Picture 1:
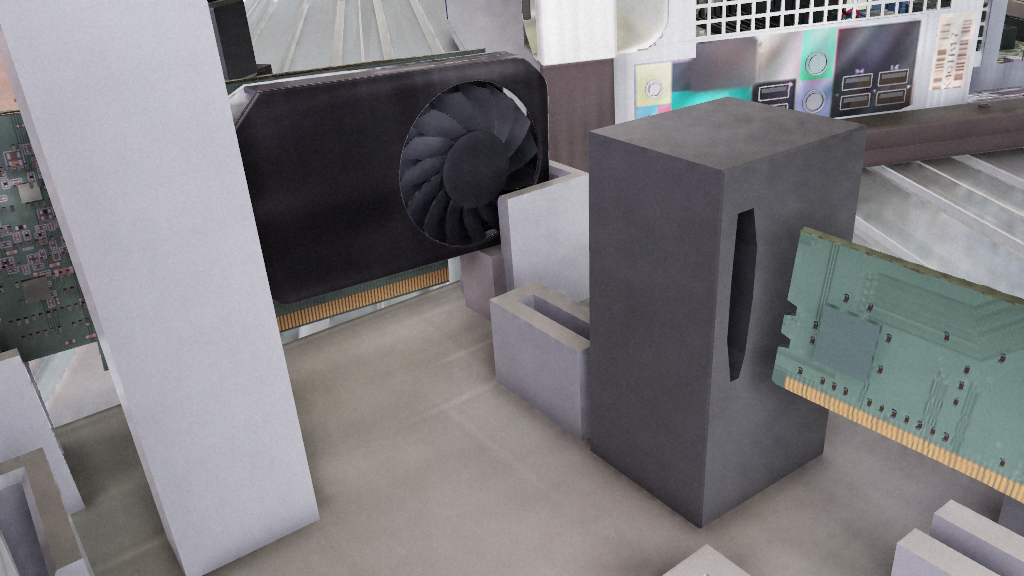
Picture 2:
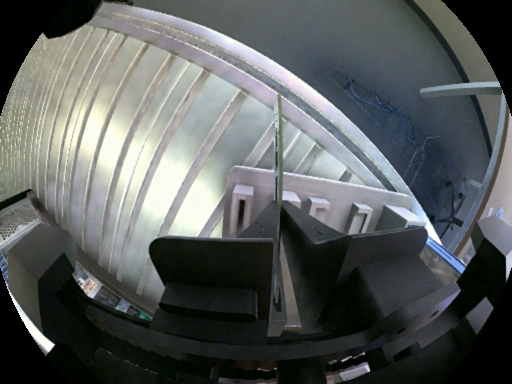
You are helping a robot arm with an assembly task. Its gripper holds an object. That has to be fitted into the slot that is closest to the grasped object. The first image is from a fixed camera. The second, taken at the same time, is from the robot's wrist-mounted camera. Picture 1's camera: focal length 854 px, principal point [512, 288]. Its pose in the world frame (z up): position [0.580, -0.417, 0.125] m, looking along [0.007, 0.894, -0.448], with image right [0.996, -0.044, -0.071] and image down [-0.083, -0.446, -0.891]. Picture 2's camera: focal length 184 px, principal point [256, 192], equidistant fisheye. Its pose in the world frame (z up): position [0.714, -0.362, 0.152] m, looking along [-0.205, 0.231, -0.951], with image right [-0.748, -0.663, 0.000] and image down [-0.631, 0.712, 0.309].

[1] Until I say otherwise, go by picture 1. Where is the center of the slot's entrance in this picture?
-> [741, 298]
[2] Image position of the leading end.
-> [786, 308]
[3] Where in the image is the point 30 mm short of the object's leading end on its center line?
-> [964, 381]
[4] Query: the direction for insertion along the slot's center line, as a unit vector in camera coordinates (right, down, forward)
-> [-0.58, -0.33, 0.74]
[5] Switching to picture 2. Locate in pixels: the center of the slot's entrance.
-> [276, 295]
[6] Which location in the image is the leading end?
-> [275, 289]
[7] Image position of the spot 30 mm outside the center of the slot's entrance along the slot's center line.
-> [285, 268]
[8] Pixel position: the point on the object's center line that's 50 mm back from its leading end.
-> [277, 233]
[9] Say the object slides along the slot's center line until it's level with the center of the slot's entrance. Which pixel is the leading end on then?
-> [273, 295]
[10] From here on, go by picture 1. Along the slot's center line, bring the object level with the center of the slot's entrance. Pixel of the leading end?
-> [752, 294]
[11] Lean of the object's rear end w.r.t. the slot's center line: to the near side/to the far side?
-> Far side
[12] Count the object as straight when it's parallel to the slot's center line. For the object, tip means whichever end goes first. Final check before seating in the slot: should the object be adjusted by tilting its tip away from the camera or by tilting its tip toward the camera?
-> It should be adjusted by tilting its tip 11° away from the camera.
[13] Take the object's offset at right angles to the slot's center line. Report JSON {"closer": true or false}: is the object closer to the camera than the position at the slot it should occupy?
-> {"closer": false}
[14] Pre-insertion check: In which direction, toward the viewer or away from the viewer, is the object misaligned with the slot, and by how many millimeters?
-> Away from the viewer, 2.5 mm
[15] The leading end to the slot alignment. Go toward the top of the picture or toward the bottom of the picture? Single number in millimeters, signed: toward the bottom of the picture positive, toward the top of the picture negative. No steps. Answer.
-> +1.5
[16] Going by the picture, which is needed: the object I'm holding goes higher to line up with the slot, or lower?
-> lower
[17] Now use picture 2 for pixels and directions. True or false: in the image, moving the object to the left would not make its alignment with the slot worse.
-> False
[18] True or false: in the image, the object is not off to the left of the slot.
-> False
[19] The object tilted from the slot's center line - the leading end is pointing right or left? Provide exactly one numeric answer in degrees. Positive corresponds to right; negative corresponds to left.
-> +10
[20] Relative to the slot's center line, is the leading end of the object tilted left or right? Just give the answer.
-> Right
